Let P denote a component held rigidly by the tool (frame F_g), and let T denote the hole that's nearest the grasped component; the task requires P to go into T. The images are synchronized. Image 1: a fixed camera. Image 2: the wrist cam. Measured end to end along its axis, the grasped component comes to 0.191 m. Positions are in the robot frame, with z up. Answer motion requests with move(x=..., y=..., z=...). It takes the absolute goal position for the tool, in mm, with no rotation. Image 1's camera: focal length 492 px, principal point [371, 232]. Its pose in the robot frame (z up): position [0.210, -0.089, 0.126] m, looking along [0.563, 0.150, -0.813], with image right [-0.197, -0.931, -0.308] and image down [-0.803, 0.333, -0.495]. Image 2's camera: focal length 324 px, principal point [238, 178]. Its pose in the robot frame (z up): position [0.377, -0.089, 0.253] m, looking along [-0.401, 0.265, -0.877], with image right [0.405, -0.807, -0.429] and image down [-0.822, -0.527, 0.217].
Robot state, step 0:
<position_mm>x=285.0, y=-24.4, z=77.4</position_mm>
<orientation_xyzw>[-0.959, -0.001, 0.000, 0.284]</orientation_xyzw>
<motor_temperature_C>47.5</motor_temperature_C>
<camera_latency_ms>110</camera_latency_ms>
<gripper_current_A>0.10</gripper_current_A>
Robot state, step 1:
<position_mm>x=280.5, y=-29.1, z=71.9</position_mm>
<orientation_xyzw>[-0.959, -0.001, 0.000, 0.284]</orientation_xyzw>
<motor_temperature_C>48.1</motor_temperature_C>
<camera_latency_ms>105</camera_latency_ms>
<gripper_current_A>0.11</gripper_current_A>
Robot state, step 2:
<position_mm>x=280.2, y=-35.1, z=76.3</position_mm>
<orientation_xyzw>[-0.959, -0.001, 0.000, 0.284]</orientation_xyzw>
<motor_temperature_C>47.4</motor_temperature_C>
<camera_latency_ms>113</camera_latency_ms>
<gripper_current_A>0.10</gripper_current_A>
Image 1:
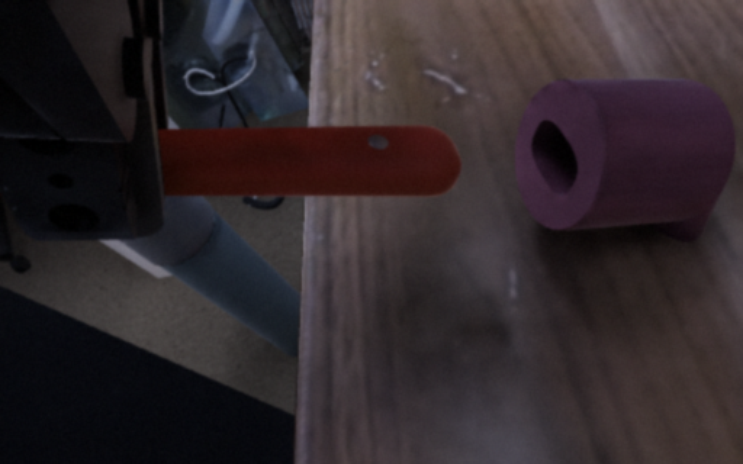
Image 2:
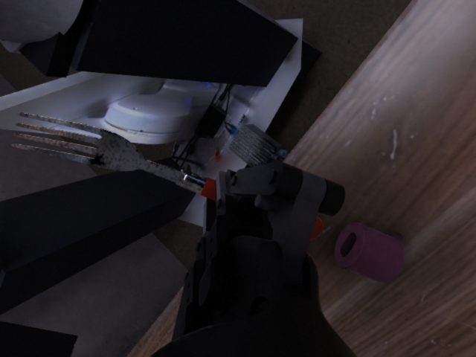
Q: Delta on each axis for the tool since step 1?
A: x=-0.3, y=-6.0, z=4.4
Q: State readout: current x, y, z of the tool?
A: x=280.2, y=-35.1, z=76.3
